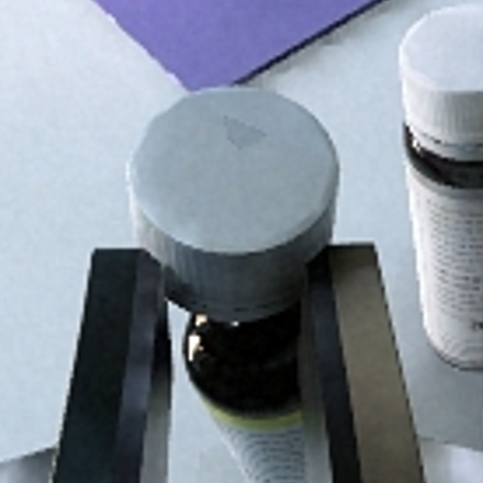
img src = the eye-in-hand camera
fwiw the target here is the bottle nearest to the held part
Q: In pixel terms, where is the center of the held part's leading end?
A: (233, 236)
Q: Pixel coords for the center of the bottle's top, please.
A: (249, 299)
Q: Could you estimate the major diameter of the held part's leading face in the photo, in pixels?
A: 192 px
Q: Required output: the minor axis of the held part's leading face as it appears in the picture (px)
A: 163 px
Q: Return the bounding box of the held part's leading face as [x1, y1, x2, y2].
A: [138, 159, 330, 322]
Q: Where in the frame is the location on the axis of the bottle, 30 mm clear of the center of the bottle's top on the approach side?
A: (186, 133)
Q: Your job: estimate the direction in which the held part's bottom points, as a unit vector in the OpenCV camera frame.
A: [0.00, 0.65, 0.76]
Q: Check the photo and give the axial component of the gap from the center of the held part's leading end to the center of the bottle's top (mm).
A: 16.5 mm
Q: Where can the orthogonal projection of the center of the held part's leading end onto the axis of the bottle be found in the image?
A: (218, 217)
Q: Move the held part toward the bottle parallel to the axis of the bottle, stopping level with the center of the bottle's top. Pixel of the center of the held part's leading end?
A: (264, 317)
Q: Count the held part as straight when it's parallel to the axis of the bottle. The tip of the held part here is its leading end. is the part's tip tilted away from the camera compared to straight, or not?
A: yes
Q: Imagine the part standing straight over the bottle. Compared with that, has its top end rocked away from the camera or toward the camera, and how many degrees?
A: Toward the camera, 12 degrees.
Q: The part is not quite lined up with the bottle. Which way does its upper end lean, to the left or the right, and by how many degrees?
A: To the right, 10°
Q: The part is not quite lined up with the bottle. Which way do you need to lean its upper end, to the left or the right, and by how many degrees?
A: To the left, 10°
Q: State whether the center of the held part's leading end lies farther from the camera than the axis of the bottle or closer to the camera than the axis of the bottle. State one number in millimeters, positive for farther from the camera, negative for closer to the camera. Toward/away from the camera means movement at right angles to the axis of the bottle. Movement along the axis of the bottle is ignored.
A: -3.6
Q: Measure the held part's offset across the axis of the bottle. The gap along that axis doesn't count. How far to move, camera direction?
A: 3.6 mm away from the camera.
